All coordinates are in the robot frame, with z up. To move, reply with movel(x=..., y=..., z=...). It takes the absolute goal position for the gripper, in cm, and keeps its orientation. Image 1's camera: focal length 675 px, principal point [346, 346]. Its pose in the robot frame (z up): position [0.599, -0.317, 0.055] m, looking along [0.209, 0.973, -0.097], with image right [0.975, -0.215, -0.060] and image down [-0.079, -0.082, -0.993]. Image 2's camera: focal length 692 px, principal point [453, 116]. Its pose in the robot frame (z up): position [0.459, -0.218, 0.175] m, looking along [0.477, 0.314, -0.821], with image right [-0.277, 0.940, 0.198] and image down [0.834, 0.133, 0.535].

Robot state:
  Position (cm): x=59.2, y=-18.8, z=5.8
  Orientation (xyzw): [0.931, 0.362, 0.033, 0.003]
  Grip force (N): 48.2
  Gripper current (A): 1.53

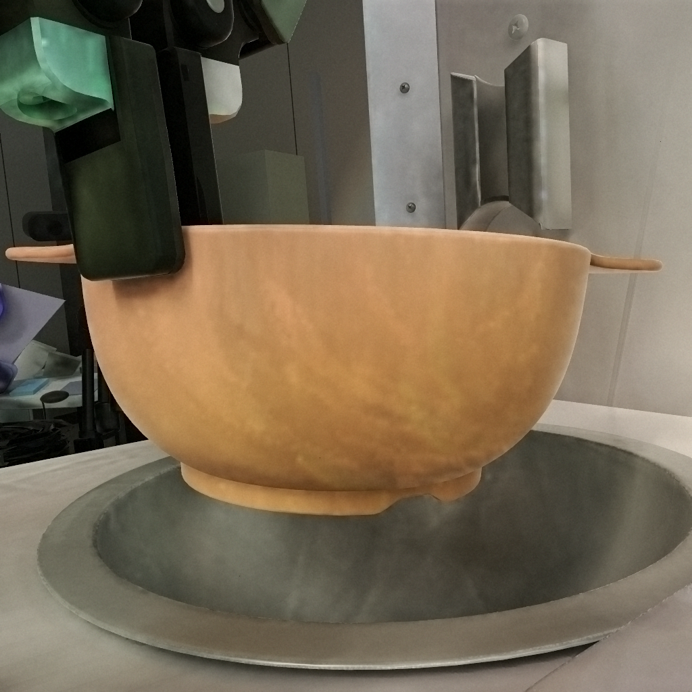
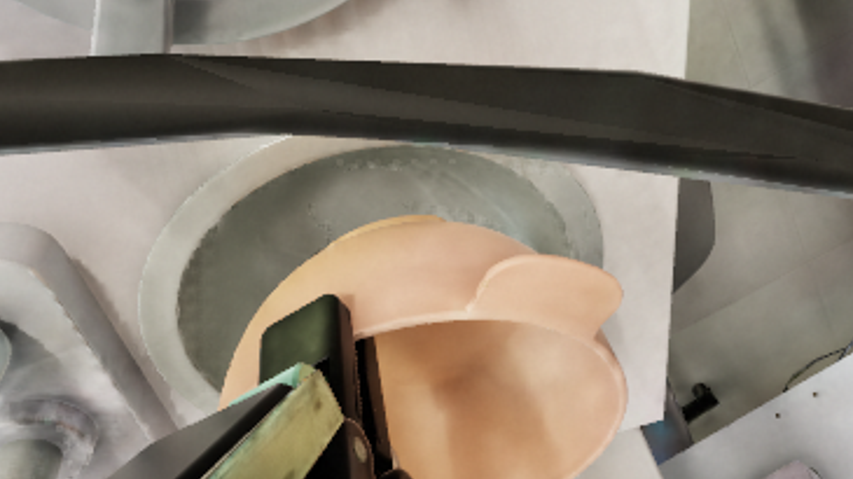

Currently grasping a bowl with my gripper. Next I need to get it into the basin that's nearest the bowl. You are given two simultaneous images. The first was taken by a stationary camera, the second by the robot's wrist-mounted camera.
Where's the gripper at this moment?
x=59.2, y=-18.8, z=5.8
